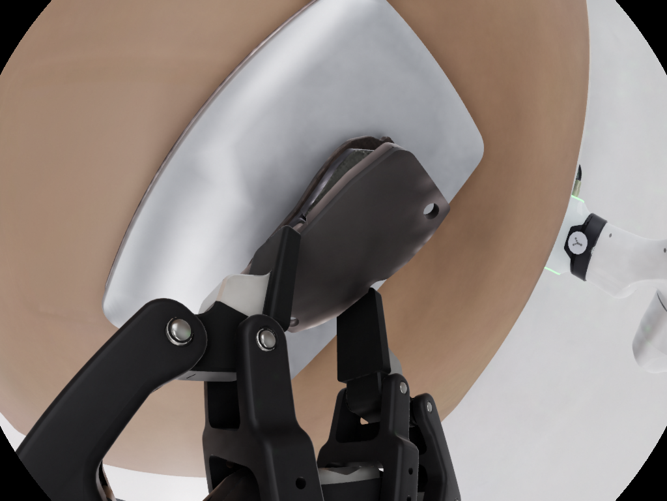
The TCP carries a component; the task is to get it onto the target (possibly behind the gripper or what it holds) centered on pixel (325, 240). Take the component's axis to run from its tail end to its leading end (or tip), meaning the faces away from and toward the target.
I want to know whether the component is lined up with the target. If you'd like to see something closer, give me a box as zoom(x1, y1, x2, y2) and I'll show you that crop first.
zoom(170, 50, 570, 450)
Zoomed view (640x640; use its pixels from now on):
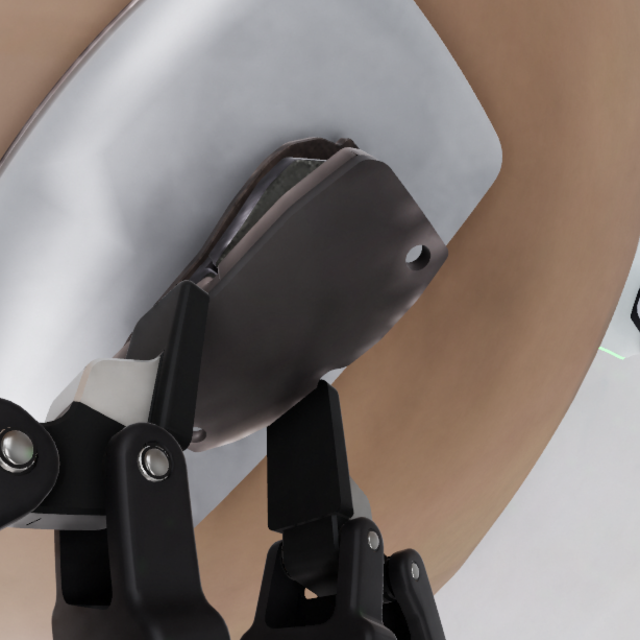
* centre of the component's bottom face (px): (247,291)
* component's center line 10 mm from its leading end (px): (252,313)
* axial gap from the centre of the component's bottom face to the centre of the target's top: 12 mm
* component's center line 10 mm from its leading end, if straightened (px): (260,307)
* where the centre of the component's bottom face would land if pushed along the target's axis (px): (233,276)
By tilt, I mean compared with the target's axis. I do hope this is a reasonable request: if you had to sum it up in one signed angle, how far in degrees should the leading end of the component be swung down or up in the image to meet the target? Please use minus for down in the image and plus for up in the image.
-8°
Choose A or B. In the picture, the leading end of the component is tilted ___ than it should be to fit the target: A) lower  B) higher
B
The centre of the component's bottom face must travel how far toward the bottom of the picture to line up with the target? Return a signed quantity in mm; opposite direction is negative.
9
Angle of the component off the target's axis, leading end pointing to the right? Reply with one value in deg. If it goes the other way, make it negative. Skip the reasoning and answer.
11
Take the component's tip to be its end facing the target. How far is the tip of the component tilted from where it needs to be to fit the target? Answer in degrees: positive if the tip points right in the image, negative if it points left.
+11°
